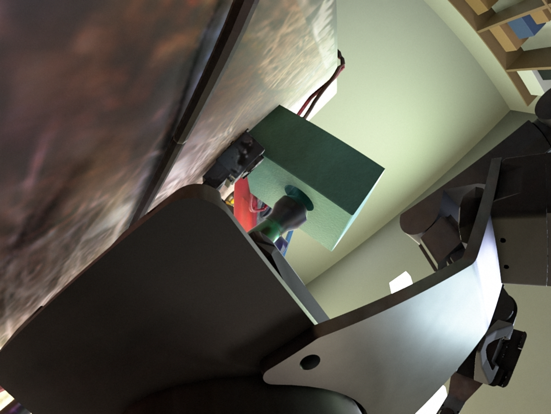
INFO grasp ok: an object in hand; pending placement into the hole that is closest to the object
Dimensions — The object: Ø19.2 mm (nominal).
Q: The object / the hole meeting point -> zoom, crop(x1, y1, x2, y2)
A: crop(250, 150, 350, 250)
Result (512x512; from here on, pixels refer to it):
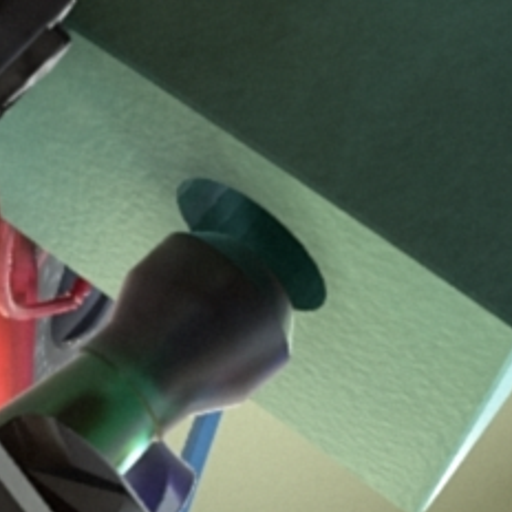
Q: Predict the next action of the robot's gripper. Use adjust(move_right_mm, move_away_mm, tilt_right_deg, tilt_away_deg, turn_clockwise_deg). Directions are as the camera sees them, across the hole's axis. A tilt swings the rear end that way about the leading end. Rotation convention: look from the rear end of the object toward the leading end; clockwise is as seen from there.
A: adjust(-2.5, 0.0, 8, 0, 0)
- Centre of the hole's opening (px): [250, 246]
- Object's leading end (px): [249, 281]
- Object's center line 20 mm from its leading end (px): [116, 397]
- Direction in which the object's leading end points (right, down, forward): [0.73, -0.61, 0.31]
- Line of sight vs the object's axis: 68.0°
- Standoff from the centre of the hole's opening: 3 mm
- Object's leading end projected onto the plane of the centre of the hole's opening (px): [267, 260]
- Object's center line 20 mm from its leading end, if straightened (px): [135, 415]
